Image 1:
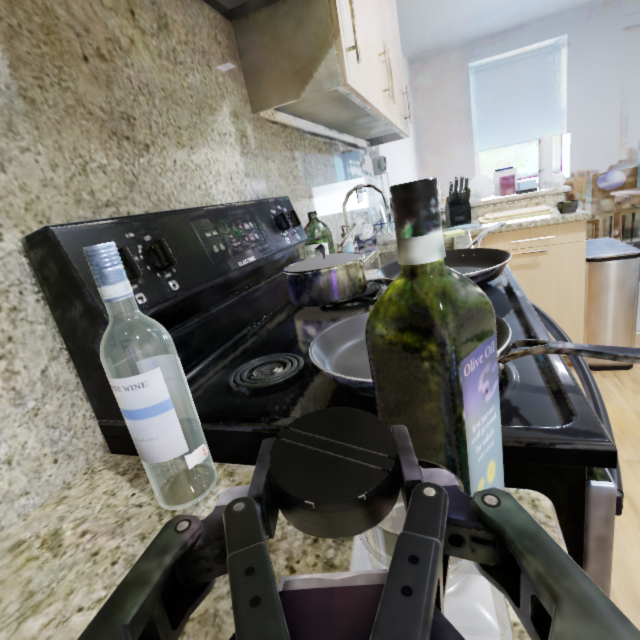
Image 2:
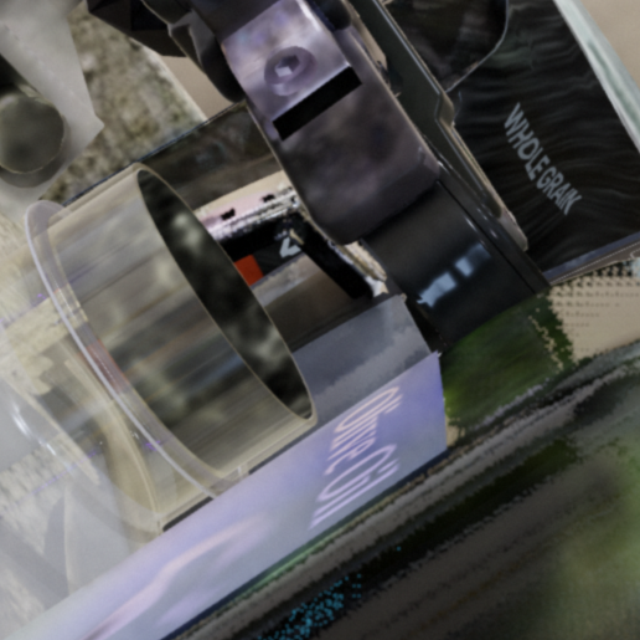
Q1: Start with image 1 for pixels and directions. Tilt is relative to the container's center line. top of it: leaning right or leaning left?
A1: right

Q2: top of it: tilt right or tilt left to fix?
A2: left

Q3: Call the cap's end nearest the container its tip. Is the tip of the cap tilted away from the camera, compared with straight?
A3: Yes

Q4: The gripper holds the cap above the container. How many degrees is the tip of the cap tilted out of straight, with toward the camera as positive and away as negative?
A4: -7°

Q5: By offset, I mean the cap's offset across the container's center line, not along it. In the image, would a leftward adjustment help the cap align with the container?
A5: No

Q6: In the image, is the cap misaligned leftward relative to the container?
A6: Yes

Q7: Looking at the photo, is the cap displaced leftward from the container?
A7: Yes

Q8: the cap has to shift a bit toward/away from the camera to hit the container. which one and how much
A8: away, 9.6 mm
